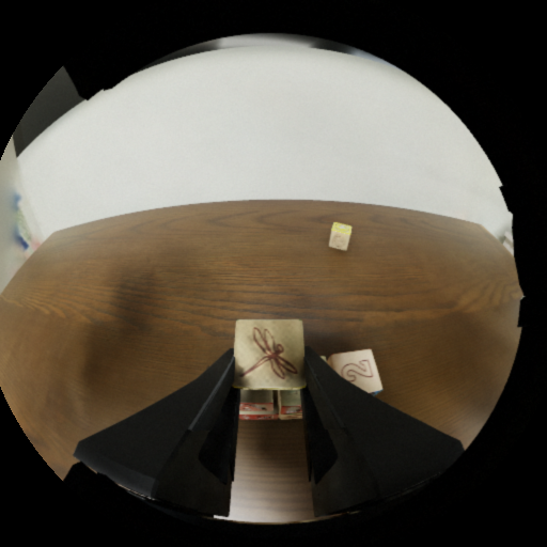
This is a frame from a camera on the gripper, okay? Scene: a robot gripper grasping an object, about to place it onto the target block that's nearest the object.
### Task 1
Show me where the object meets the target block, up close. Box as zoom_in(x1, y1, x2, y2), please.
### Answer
zoom_in(160, 310, 340, 490)
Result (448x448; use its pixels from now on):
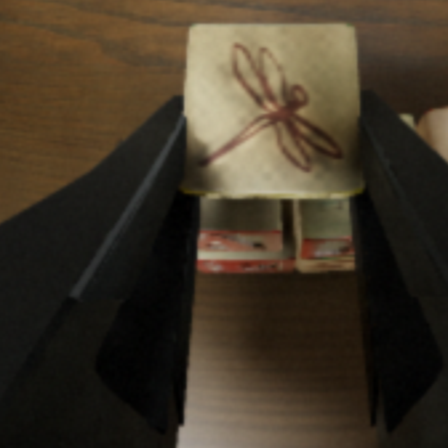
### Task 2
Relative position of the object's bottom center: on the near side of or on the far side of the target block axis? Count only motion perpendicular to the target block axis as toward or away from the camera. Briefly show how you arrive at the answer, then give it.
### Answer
Bottom at (275, 133), target block at (215, 170)
Gap along the axis ≈ 9.8 mm
Pushed straight on, it lands at (276, 148)
Its miss has a component of 12.0 px to the far side
Scale that way ≈ 3.87 px/mm
Offset = 12.0 / 3.87 = 3.1 mm
Answer: far side
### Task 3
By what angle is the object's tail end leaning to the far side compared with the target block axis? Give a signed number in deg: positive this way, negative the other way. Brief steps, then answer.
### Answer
Bottom at (275, 133)
20 mm back along its center line: (272, 116)
If it were straight, that would be at (274, 92)
The difference has a component of 21.8 px to the near side
At about 4.77 px/mm, that's 21.8 / 4.77 = 4.6 mm
Its tail end leans asin(4.6 / 20) = 13° that way, so its bottom points to the far side
Answer: -13
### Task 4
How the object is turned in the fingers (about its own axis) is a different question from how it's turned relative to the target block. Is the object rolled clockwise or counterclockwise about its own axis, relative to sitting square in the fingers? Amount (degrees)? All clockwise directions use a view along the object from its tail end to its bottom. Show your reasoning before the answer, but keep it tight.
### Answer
Across its bottom, its midline runs from (209, 132) to (343, 131)
Square in the fingers, that would run from (209, 133) to (342, 130)
So it's rolled about 1° clockwise
Answer: 1° clockwise
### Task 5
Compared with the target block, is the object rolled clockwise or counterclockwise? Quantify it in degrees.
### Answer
1° clockwise
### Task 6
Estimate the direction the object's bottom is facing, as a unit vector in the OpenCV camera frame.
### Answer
[0.01, 0.56, 0.83]
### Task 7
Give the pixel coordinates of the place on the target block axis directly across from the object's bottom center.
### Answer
(210, 156)
